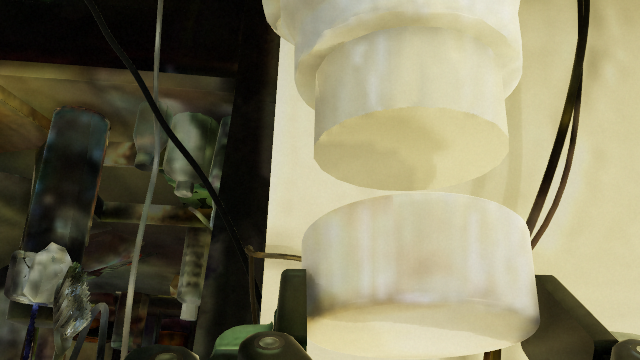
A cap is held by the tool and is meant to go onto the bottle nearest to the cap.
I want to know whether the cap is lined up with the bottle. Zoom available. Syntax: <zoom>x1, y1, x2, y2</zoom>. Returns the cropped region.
<zoom>180, 10, 530, 360</zoom>
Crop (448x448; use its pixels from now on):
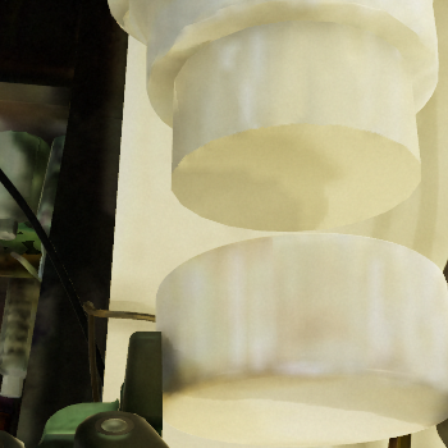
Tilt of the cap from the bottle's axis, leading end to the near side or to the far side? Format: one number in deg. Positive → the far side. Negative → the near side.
4.9
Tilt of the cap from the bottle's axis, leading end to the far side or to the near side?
far side
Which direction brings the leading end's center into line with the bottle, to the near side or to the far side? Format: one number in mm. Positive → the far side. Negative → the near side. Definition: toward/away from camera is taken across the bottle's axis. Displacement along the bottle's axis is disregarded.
-4.7
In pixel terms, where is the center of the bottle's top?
(293, 185)
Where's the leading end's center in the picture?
(297, 294)
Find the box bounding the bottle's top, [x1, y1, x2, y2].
[171, 124, 420, 232]
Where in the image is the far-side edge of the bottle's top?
(295, 232)
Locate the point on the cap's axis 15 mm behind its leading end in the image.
(301, 360)
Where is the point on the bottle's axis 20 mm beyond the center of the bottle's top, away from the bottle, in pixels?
(297, 270)
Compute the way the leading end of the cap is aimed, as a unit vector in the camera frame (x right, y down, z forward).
[0.01, -0.88, 0.47]
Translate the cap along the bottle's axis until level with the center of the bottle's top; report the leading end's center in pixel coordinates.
(293, 194)
